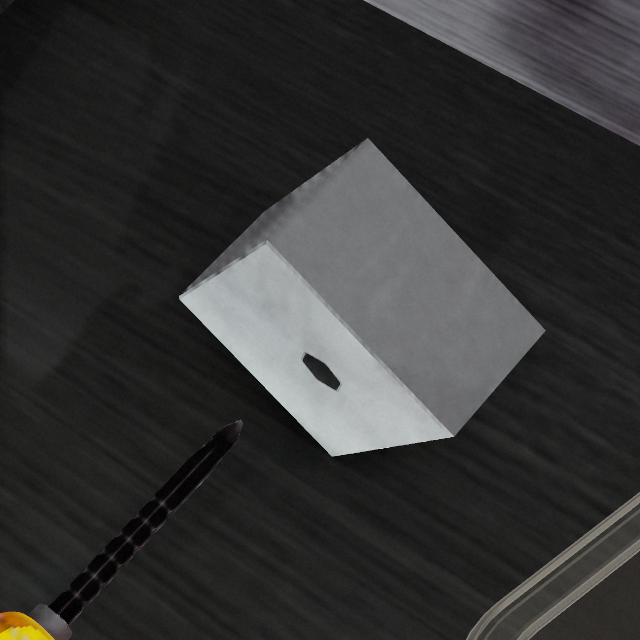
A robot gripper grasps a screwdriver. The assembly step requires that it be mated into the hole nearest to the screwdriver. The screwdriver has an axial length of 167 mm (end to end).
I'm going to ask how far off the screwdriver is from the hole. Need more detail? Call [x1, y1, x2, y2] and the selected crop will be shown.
[110, 290, 410, 590]
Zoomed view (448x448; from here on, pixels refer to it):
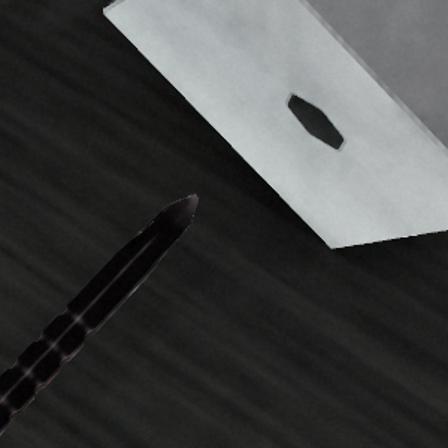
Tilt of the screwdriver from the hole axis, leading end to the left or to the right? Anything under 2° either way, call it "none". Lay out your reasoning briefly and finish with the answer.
Leading end at (196, 196)
30 mm back along its center line: (55, 346)
If it were straight, that would be at (53, 347)
The difference has a component of 0.8 px to the right
At about 7.18 px/mm, that's 0.8 / 7.18 = 0.1 mm
Its tail end leans asin(0.1 / 30) = 0° that way
So: none
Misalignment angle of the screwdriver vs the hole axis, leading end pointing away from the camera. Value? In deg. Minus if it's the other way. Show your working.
Leading end at (196, 196)
30 mm back along its center line: (55, 346)
If it were straight, that would be at (53, 347)
The difference has a component of 2.0 px nearer to the camera
At about 1.22 px/mm, that's 2.0 / 1.22 = 1.6 mm
Its tail end leans asin(1.6 / 30) = 3° that way, so its leading end points further from the camera
So: +3
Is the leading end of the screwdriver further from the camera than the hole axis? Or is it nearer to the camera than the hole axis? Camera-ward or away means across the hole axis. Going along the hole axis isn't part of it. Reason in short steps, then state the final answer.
Leading end at (196, 196), hole at (315, 122)
Gap along the axis ≈ 22.6 mm
Pushed straight in, it lands at (297, 88)
Its miss has a component of 12.3 px nearer to the camera
Scale that way ≈ 2.17 px/mm
Offset = 12.3 / 2.17 = 5.7 mm
So: Nearer
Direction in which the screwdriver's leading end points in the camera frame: [0.63, -0.67, 0.40]
